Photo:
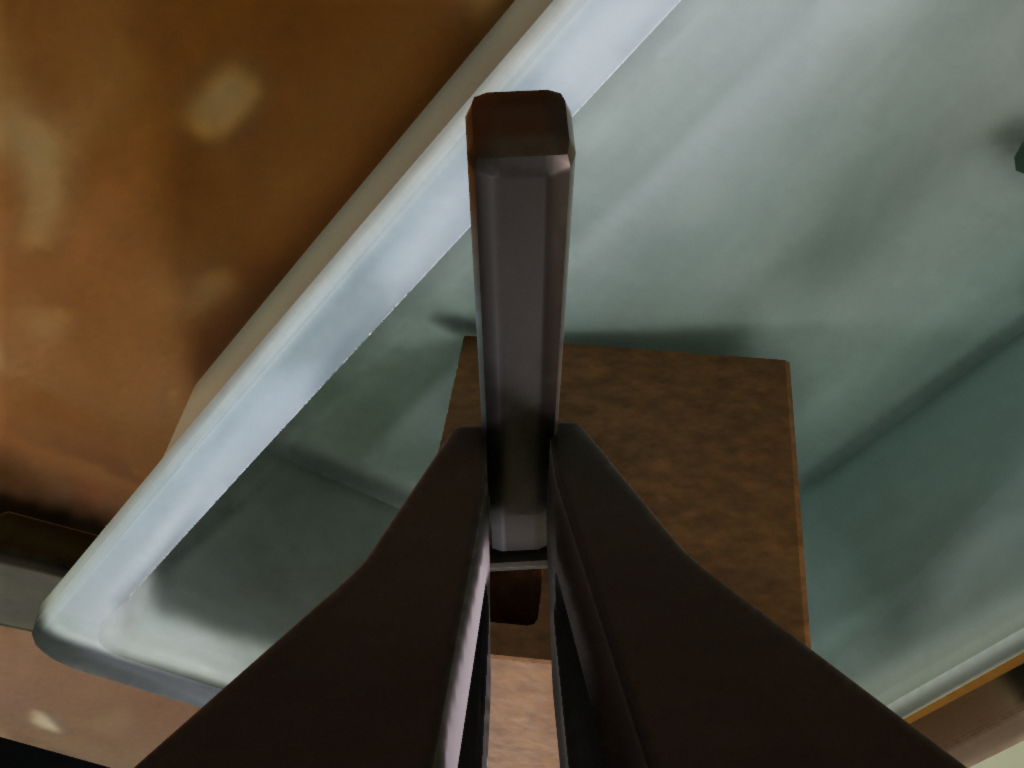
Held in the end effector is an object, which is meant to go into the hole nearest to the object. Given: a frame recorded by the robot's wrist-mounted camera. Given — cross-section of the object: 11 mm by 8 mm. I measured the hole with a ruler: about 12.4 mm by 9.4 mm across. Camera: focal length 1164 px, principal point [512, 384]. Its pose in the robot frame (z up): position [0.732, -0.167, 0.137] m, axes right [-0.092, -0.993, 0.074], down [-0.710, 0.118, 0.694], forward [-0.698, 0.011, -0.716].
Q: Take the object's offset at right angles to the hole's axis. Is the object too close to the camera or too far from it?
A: Too close
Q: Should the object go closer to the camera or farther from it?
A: Farther
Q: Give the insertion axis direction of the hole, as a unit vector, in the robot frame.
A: [-1.00, 0.09, 0.00]
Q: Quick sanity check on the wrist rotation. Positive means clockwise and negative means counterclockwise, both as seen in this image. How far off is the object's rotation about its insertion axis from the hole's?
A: -10°
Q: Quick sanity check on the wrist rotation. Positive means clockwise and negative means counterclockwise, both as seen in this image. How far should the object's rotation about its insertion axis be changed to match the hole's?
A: 10°
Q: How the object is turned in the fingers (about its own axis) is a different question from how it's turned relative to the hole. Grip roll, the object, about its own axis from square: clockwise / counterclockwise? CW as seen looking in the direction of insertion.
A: Counterclockwise
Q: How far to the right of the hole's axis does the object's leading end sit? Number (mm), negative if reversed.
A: 1.8
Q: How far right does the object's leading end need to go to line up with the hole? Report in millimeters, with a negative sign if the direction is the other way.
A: -1.8
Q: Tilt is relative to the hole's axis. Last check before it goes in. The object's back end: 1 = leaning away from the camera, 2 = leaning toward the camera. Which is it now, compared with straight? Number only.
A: 2
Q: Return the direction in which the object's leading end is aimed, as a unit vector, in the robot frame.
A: [-0.96, 0.07, -0.27]
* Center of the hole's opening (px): [491, 589]
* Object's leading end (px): [505, 540]
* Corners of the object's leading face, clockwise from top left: [456, 511], [551, 505], [556, 571], [458, 576]
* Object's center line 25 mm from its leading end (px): [503, 439]
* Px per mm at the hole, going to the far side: 6.6
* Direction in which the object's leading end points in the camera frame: [0.00, 0.50, 0.86]
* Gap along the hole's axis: 14.3 mm
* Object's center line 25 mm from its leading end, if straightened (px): [503, 383]
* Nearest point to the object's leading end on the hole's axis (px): [489, 517]
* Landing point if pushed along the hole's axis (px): [506, 613]
